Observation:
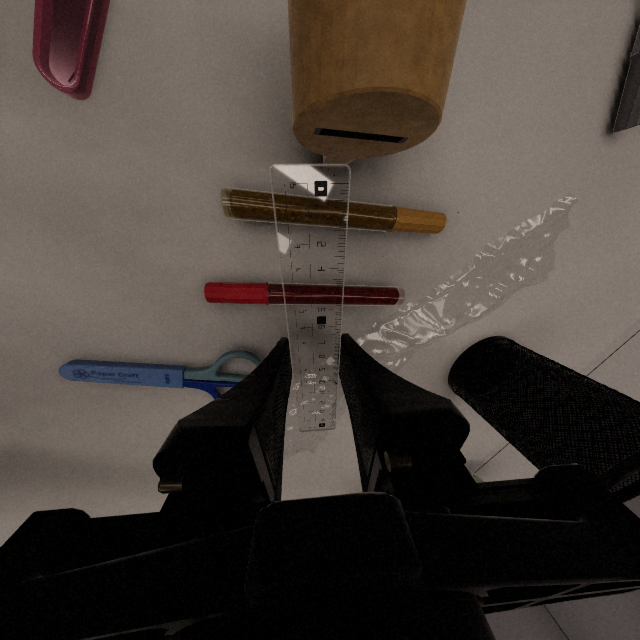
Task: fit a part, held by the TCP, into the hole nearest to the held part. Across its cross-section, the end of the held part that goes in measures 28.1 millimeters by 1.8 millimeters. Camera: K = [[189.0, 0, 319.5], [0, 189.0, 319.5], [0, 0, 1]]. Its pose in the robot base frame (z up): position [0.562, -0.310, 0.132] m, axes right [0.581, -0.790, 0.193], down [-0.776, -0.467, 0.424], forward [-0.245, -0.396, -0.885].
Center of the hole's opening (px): x=362, y=136
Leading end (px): x=310, y=163
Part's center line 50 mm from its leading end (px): x=313, y=298
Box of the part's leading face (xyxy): [269, 163, 350, 164]
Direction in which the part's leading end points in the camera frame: [-0.01, -0.86, -0.51]
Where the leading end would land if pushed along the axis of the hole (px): x=309, y=121
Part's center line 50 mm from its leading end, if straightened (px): x=311, y=302
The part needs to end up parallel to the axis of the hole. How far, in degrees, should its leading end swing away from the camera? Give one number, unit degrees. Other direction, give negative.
5.2
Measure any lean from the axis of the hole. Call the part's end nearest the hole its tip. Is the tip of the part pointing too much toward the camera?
Yes
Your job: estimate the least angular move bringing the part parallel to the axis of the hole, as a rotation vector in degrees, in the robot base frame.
[-3, 4, -2]
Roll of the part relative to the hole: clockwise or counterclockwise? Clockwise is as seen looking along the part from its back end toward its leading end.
Counterclockwise
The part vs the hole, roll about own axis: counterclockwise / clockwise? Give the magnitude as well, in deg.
Counterclockwise, 7.3°
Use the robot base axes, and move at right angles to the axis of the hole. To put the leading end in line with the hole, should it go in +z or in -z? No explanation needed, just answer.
-z
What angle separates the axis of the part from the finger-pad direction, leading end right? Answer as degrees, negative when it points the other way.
0.6
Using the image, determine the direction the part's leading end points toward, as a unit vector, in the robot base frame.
[0.79, 0.61, 0.09]
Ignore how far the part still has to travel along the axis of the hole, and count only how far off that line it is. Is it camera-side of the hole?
Yes.
